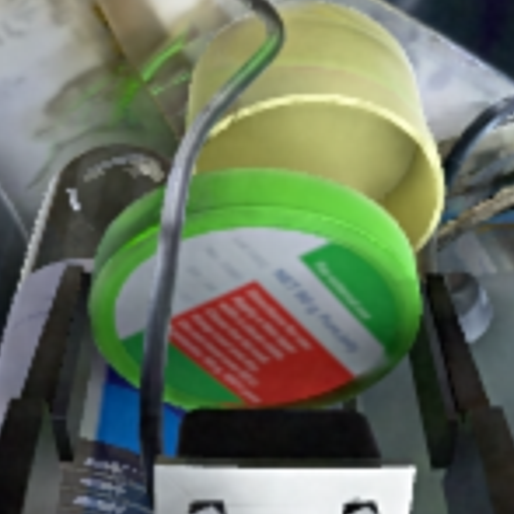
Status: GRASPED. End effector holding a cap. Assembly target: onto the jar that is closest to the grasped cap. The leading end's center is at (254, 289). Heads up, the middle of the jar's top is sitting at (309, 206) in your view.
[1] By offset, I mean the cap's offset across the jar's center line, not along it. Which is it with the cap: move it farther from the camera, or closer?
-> Move it closer to the camera, 3.2 mm.
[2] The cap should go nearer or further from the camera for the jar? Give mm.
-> Nearer, 3.2 mm.
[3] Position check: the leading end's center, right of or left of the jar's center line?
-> left
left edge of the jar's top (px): (173, 209)
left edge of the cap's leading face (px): (95, 291)
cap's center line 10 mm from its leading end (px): (254, 324)
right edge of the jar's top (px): (444, 202)
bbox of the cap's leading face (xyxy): [93, 167, 415, 380]
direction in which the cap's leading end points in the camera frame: [-0.01, -0.60, 0.80]
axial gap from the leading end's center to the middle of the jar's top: 22.9 mm
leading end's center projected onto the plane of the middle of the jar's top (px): (255, 218)
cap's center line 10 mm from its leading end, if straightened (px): (254, 324)
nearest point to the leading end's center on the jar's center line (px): (314, 278)
